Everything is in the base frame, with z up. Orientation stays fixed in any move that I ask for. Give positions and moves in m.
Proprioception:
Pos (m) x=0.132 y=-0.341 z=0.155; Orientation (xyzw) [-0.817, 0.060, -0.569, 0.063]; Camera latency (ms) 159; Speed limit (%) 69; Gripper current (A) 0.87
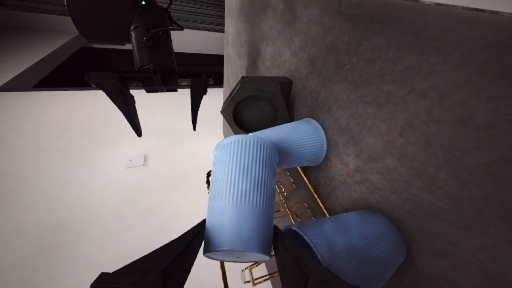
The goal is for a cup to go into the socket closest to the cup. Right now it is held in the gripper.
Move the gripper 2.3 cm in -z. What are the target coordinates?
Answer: x=0.132 y=-0.341 z=0.132

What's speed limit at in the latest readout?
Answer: 69%
